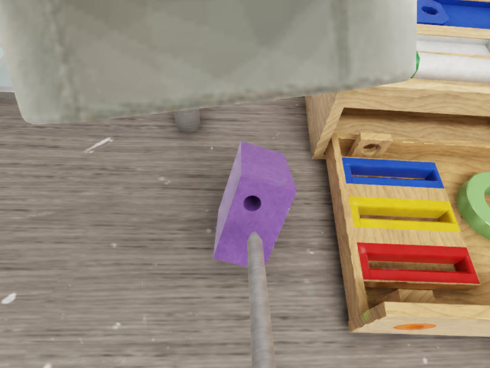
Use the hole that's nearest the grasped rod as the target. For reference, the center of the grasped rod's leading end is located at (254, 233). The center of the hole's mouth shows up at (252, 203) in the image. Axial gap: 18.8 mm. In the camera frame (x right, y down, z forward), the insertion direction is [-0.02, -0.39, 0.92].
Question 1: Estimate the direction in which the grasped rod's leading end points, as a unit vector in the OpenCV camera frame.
[-0.03, -0.40, 0.92]
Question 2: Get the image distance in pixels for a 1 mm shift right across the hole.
2.2
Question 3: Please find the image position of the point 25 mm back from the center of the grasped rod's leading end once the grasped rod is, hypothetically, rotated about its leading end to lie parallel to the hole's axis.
(257, 275)
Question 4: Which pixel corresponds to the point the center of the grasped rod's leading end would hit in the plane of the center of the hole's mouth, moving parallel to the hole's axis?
(252, 209)
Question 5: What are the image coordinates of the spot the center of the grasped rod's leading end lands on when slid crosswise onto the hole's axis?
(253, 226)
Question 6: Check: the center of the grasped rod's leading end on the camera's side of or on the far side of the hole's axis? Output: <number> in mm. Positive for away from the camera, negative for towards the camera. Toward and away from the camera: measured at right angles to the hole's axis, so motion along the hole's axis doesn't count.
3
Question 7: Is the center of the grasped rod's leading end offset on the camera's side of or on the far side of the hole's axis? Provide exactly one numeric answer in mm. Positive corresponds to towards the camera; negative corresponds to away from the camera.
-3
